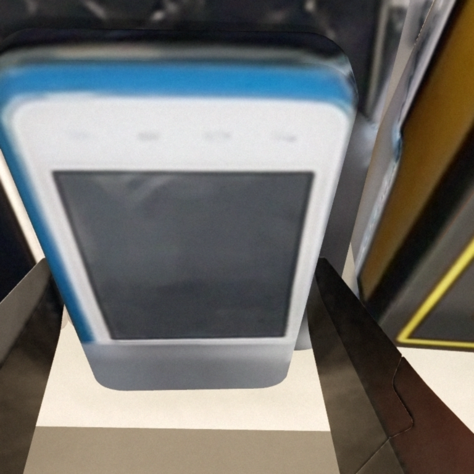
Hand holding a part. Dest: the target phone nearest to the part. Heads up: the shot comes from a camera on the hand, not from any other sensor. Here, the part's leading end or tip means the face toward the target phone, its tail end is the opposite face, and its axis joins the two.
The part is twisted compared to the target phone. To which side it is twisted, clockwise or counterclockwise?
Clockwise
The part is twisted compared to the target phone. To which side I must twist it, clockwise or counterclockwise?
Counterclockwise
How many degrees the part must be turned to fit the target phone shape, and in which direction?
3° counterclockwise
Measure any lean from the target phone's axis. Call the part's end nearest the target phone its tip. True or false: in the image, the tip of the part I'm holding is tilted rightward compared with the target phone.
False
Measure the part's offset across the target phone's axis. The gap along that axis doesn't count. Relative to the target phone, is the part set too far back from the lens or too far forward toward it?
Too far back from the lens, 9.1 mm.
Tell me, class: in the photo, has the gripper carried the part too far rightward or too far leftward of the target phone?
It has carried it too far leftward.
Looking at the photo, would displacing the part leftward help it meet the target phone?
No
